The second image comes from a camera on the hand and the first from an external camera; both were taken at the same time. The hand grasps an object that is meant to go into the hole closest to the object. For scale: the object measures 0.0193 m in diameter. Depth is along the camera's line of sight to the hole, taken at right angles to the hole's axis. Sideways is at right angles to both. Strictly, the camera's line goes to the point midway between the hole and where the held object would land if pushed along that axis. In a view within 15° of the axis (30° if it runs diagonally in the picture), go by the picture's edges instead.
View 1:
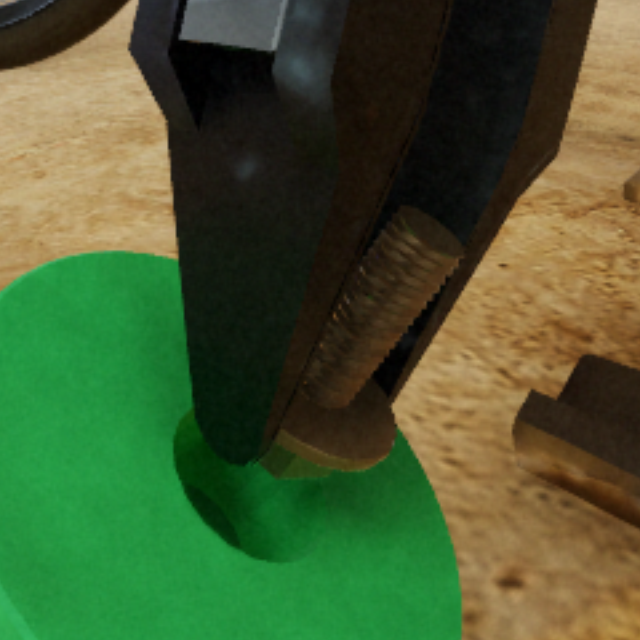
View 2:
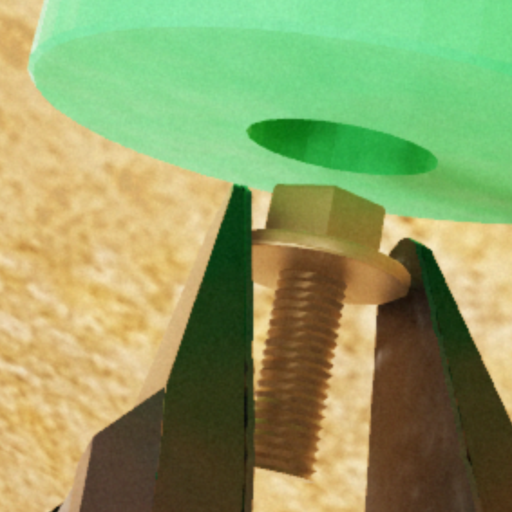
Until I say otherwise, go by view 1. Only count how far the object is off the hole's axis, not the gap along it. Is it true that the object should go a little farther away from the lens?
Yes
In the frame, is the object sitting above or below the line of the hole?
Above
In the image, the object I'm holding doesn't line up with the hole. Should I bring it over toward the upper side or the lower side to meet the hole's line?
lower
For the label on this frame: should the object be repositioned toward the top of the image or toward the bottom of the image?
Bottom
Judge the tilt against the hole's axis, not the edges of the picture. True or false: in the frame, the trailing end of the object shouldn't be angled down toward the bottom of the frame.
False
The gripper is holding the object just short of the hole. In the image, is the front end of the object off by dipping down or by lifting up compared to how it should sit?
down
